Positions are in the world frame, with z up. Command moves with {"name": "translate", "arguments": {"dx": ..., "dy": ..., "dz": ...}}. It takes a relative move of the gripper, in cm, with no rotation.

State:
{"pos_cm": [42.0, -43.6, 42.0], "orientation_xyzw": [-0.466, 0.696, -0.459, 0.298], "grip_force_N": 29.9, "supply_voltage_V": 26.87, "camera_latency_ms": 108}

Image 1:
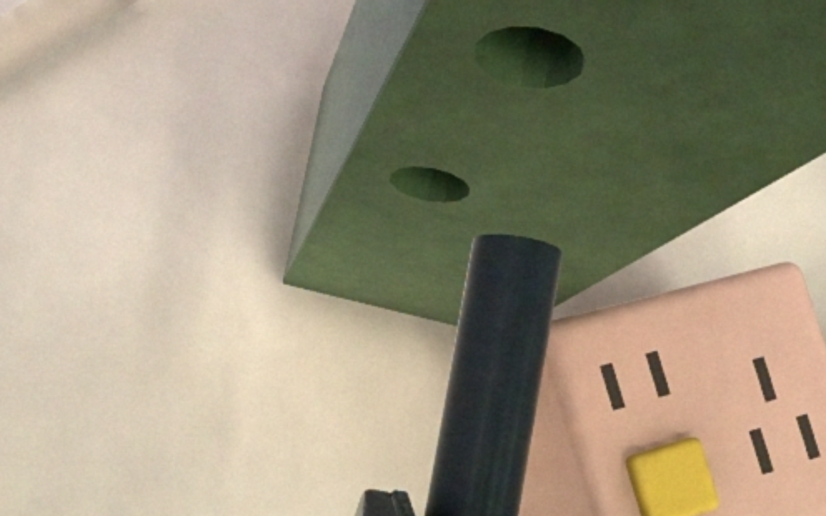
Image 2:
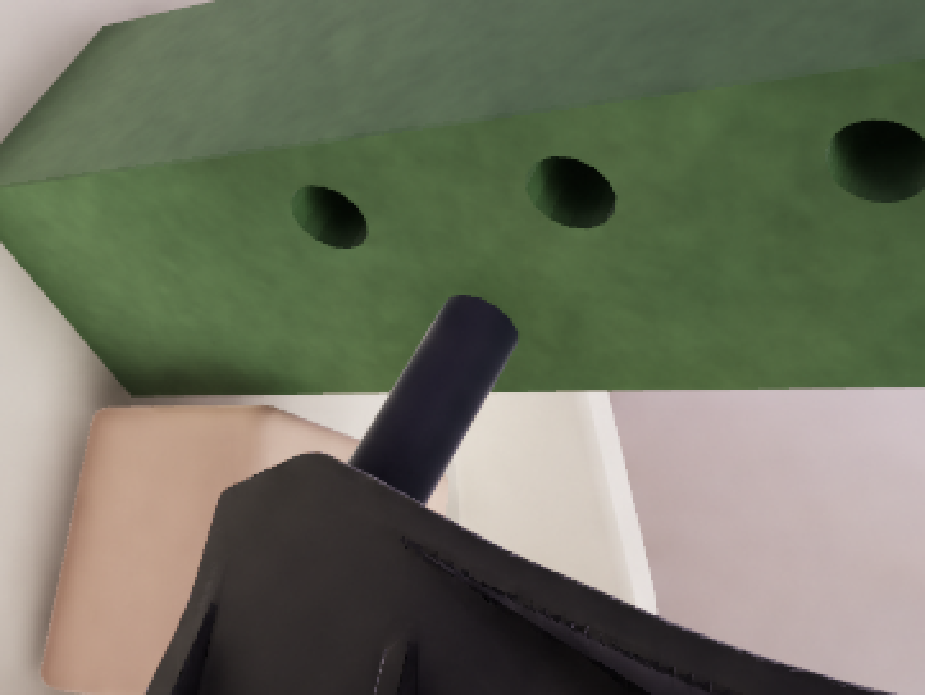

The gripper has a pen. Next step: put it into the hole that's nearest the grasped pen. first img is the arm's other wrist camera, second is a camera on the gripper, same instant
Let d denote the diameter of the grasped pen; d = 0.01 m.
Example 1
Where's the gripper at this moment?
[42.0, -43.6, 42.0]
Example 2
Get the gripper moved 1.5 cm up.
{"name": "translate", "arguments": {"dx": 0.0, "dy": 0.0, "dz": 1.5}}
